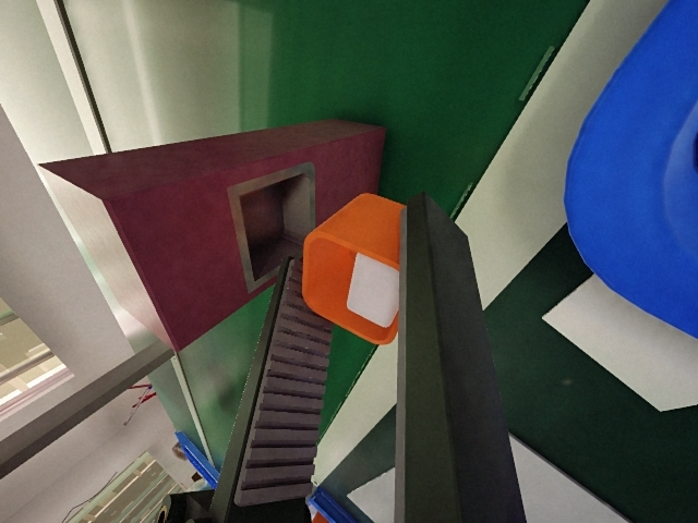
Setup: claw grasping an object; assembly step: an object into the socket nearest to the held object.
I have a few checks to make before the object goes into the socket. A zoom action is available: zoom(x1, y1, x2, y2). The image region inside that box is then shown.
zoom(230, 70, 500, 340)
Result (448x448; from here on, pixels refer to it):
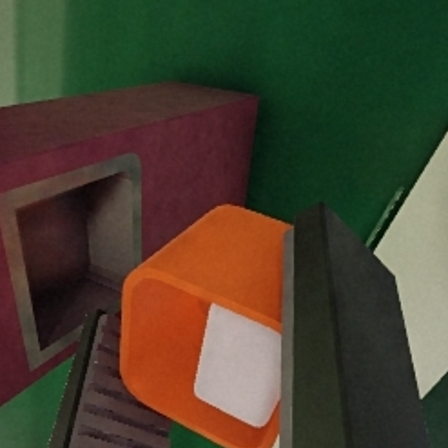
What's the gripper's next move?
Tilt the object's back end 7° toward the viewer, pivoting on its leading end. Then guide it straight in.
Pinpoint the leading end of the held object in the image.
(166, 290)
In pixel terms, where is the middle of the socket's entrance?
(86, 258)
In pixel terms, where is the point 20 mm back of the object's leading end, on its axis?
(253, 328)
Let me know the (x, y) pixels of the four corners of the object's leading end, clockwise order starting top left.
(123, 269), (210, 203), (193, 303), (119, 381)
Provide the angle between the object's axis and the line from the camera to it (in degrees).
69°
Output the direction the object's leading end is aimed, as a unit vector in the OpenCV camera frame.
[-0.87, -0.39, 0.28]
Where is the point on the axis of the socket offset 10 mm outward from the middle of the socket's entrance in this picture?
(120, 271)
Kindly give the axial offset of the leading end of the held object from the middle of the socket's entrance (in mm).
22.4 mm
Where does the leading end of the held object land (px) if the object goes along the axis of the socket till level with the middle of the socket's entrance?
(86, 258)
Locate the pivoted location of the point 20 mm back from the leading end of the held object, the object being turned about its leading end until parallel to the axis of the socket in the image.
(252, 324)
